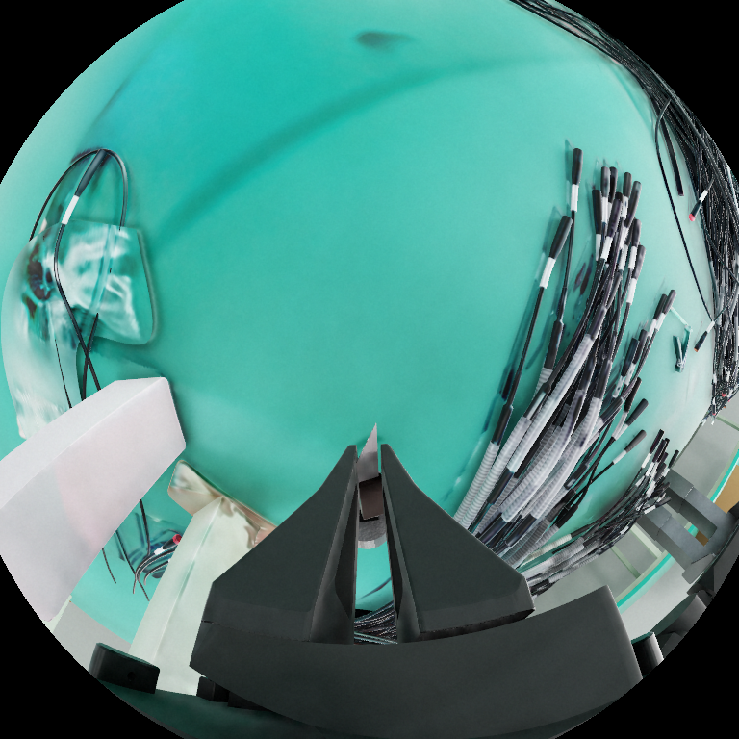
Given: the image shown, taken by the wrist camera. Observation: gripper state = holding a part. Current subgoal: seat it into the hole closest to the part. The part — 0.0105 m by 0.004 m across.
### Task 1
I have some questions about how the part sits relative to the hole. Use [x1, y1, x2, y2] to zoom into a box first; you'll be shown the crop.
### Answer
[320, 450, 420, 550]
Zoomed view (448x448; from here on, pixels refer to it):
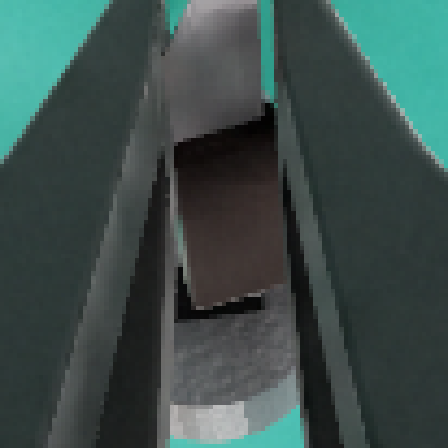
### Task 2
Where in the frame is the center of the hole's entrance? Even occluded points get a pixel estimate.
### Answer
(202, 290)
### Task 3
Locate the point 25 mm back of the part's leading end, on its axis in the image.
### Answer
(226, 172)
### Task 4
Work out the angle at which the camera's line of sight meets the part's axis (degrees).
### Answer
26
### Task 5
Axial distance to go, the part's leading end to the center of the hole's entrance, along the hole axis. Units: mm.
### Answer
0.9 mm
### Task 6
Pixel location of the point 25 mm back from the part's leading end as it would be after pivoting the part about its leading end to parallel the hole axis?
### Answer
(227, 192)
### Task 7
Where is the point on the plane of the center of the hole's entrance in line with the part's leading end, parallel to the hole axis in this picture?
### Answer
(237, 289)
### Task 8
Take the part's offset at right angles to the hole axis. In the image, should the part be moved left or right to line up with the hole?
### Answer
Left
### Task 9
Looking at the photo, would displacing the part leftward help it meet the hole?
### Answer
Yes
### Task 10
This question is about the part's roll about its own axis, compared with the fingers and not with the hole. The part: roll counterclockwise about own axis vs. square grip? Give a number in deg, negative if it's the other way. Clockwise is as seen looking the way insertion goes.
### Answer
17
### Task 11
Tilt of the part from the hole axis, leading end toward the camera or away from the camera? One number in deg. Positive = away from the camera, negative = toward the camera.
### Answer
-5
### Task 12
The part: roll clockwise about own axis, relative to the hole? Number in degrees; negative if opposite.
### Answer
-11
